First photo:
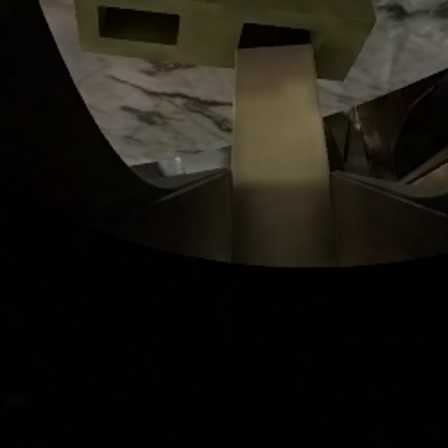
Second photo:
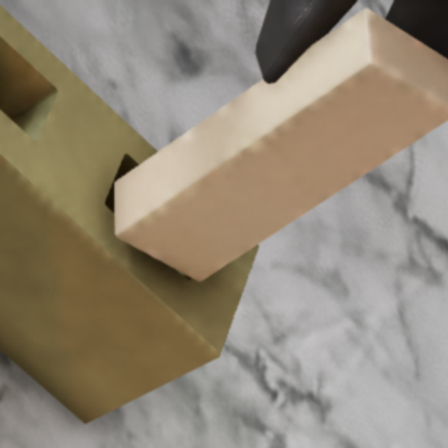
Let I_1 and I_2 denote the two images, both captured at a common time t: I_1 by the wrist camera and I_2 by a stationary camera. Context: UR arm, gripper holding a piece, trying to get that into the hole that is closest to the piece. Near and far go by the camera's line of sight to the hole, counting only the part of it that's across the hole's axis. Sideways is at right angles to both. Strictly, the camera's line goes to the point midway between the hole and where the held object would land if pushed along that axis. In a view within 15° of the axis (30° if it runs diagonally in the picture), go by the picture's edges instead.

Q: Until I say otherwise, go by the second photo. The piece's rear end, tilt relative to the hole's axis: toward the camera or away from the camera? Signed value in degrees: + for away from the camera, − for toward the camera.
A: 5
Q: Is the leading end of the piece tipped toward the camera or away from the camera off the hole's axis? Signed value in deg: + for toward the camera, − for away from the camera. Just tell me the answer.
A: 5
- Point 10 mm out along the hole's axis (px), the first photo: [281, 68]
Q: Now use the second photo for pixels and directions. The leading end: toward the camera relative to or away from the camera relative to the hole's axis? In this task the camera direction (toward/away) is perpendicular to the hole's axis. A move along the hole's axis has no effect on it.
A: Toward
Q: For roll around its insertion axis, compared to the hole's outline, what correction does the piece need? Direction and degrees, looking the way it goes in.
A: Clockwise 17°
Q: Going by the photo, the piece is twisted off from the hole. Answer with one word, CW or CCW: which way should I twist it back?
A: CW
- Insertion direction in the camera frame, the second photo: [-0.69, 0.36, 0.63]
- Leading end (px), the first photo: [275, 60]
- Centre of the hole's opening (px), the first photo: [279, 42]
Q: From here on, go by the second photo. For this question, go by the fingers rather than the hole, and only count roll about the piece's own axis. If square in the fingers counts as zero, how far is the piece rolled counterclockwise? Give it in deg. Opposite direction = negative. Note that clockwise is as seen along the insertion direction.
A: 5
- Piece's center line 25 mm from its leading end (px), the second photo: [237, 178]
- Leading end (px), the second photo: [156, 233]
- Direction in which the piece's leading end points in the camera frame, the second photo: [-0.69, 0.44, 0.57]
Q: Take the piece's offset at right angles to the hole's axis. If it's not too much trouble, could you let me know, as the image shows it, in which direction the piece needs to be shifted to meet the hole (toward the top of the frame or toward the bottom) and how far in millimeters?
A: Toward the top of the frame, 3 mm
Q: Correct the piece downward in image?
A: No
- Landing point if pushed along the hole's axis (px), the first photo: [274, 54]
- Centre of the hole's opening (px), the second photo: [157, 217]
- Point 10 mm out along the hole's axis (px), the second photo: [189, 199]
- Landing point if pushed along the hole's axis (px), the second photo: [148, 237]
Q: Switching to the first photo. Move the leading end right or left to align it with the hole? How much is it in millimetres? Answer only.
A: 2 mm right
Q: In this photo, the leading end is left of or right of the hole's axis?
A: Left
